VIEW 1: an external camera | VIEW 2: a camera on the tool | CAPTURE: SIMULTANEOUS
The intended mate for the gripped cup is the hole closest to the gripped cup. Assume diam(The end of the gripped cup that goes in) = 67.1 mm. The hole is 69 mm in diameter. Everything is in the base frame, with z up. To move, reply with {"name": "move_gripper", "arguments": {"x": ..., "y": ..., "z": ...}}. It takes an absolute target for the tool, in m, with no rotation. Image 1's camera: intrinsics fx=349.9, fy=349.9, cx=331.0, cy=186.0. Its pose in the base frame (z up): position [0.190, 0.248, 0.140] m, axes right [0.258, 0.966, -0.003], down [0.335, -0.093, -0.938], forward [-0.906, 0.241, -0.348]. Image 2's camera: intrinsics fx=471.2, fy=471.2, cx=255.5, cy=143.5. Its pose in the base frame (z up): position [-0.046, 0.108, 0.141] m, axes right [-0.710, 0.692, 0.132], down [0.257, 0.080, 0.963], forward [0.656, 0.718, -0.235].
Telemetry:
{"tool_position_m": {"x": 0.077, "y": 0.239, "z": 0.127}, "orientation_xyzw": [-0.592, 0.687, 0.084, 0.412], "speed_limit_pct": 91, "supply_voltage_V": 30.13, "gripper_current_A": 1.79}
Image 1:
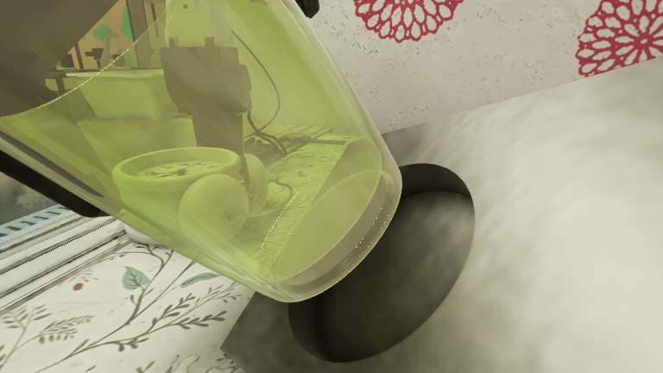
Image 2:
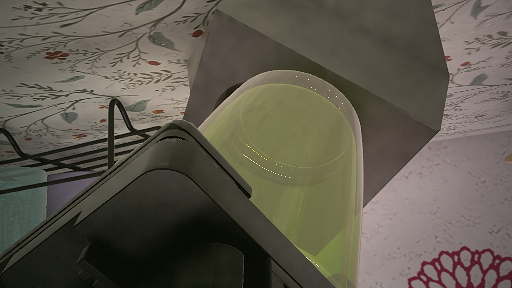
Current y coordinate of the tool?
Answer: 0.239 m
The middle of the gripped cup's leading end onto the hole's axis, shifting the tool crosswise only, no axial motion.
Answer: {"name": "move_gripper", "arguments": {"x": 0.095, "y": 0.243, "z": 0.131}}
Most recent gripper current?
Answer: 1.79 A
